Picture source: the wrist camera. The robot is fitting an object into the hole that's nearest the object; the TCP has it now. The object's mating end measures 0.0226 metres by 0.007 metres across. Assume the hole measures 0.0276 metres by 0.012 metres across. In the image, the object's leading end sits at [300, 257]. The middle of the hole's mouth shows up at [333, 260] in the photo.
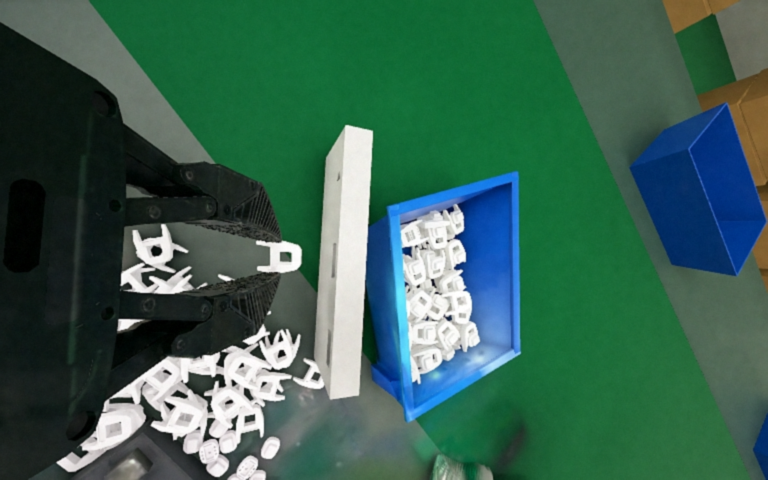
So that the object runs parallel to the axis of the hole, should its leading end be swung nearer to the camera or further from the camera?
further
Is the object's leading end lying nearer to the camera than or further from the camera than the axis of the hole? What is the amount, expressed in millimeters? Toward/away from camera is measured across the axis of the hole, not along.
Unclear from this view: somewhere between 18.0 mm nearer and 2.0 mm nearer. I'd look again from closer, or from another side.
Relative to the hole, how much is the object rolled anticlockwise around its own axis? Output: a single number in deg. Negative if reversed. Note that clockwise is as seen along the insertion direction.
-15.6
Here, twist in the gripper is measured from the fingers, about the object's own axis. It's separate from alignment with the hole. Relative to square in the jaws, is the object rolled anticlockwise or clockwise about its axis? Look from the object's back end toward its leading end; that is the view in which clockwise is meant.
clockwise
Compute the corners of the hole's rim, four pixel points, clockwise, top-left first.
[333, 243], [336, 243], [334, 279], [331, 277]
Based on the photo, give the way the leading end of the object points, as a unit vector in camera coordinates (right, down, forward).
[0.99, 0.05, 0.15]
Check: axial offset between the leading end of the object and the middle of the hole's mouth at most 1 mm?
no
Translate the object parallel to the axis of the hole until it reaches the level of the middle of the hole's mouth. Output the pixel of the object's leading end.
[336, 258]
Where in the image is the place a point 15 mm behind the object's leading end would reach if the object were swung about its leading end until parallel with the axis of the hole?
[278, 256]
